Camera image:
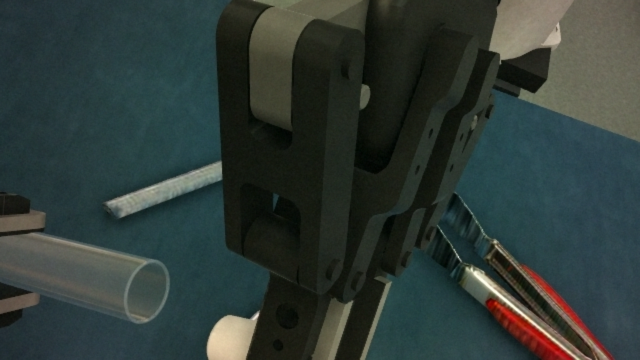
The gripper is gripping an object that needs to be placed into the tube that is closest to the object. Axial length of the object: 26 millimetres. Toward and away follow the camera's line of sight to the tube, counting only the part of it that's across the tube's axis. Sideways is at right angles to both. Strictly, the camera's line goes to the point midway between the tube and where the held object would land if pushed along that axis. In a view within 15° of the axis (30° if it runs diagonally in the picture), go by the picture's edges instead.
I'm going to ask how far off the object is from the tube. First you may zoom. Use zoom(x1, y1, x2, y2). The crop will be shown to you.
zoom(80, 170, 270, 360)
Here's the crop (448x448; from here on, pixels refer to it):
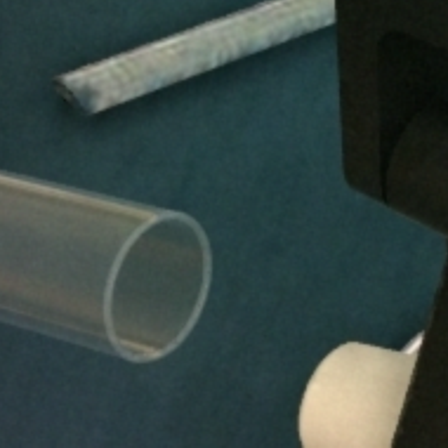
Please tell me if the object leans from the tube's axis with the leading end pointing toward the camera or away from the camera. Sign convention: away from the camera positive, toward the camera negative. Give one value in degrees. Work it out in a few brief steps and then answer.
If it were straight, the object would be seen about 58° from end-on
It's seen about 60° from end-on
Its tail end leans 60 - 58 = 2° away from the camera, so its leading end points toward the camera
So: -2
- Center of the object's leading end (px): [332, 397]
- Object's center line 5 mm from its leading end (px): [363, 410]
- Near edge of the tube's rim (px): [119, 274]
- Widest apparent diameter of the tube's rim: 139 px
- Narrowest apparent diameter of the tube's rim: 86 px
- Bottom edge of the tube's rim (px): [140, 354]
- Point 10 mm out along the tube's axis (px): [219, 303]
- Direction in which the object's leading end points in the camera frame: [-0.88, -0.20, 0.43]
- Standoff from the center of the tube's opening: 29.8 mm
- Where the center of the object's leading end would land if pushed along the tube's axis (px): [155, 346]
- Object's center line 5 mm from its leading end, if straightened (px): [364, 407]
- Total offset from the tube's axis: 8.2 mm
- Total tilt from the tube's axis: 4 degrees
